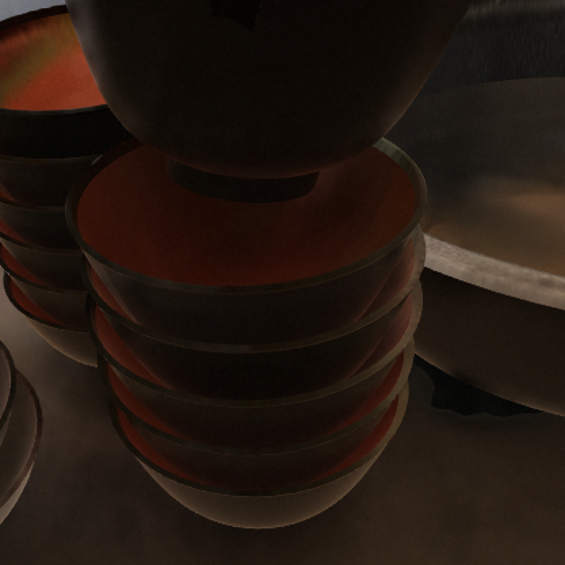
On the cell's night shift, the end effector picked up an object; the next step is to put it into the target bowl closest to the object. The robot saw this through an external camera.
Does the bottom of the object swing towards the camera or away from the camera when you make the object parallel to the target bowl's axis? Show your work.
Bottom at (241, 174)
30 mm back along its center line: (250, 82)
If it were straight, that would be at (237, 86)
The difference has a component of 5.4 px away from the camera
At about 1.26 px/mm, that's 5.4 / 1.26 = 4.3 mm
Its top leans asin(4.3 / 30) = 8° that way, so its bottom points towards the camera
=> away
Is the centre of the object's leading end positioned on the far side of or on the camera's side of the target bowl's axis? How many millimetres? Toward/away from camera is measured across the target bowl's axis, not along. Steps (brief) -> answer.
Bottom at (241, 174), target bowl at (242, 186)
Gap along the axis ≈ 7.5 mm
Pushed straight in, it lands at (242, 194)
Its miss has a component of 8.1 px towards the camera
Scale that way ≈ 1.44 px/mm
Offset = 8.1 / 1.44 = 5.6 mm
=> 5.6 mm to the camera's side
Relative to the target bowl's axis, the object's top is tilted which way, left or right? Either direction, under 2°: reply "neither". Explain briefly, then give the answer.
Bottom at (241, 174)
30 mm back along its center line: (250, 82)
If it were straight, that would be at (237, 86)
The difference has a component of 13.9 px right
At about 3.23 px/mm, that's 13.9 / 3.23 = 4.3 mm
Its top leans asin(4.3 / 30) = 8° that way, so its bottom points left
=> right
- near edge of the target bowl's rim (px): (247, 287)
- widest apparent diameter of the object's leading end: 150 px
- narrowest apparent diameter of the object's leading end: 52 px
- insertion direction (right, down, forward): [0.09, 0.75, 0.65]
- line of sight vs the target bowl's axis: 61°
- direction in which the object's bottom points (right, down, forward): [-0.06, 0.84, 0.54]
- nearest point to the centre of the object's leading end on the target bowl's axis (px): (241, 166)
